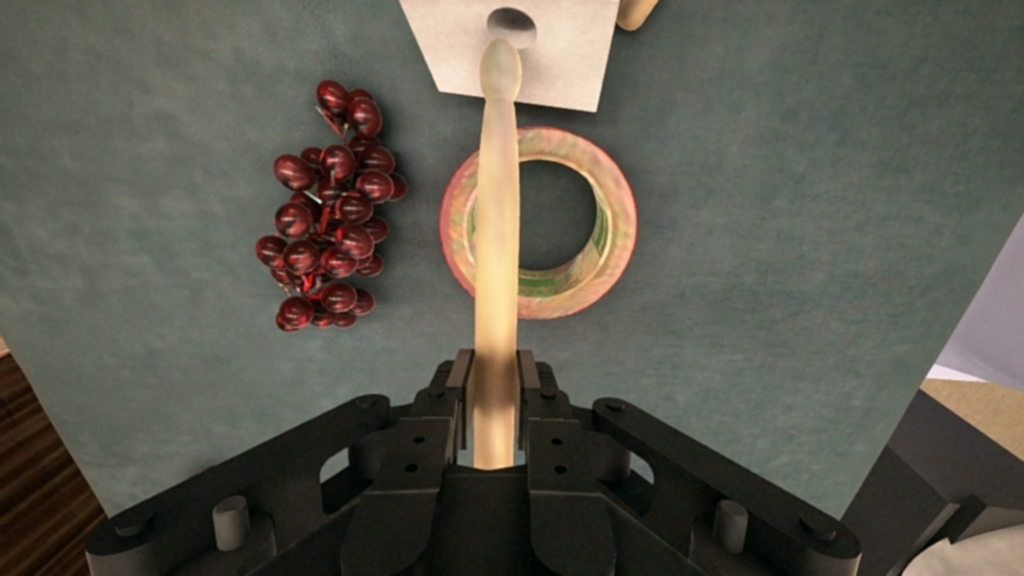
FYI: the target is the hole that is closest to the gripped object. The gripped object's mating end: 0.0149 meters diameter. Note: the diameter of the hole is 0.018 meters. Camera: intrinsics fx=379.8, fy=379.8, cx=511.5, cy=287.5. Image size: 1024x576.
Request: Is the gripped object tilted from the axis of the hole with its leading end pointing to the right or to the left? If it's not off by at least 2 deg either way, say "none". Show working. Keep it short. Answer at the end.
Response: Leading end at (500, 38)
50 mm back along its center line: (498, 186)
If it were straight, that would be at (470, 173)
The difference has a component of 30.8 px to the right
At about 2.87 px/mm, that's 30.8 / 2.87 = 10.7 mm
Its tail end leans asin(10.7 / 50) = 12° that way, so its leading end points to the left
Answer: left

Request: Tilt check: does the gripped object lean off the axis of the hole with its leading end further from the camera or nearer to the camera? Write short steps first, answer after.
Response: If it were straight, the gripped object would be seen about 52° from end-on
It's seen about 66° from end-on
Its tail end leans 66 - 52 = 14° further from the camera, so its leading end points nearer to the camera
Answer: nearer

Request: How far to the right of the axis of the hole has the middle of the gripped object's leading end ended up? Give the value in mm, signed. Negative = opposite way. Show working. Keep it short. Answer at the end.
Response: Leading end at (500, 38), hole at (511, 29)
Gap along the axis ≈ 4.6 mm
Pushed straight in, it lands at (503, 26)
Its miss has a component of 8.9 px to the left
Scale that way ≈ 2.91 px/mm
Offset = 8.9 / 2.91 = 3.1 mm
Answer: -3.1

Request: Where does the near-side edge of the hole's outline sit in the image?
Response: (516, 8)

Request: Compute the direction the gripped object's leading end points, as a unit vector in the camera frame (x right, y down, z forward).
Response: [0.02, -0.99, -0.17]

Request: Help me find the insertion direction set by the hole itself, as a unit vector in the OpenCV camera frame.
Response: [0.20, -0.97, 0.11]

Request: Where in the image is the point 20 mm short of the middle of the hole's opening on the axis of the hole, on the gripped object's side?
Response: (500, 81)

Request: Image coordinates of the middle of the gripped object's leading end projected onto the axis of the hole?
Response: (509, 41)
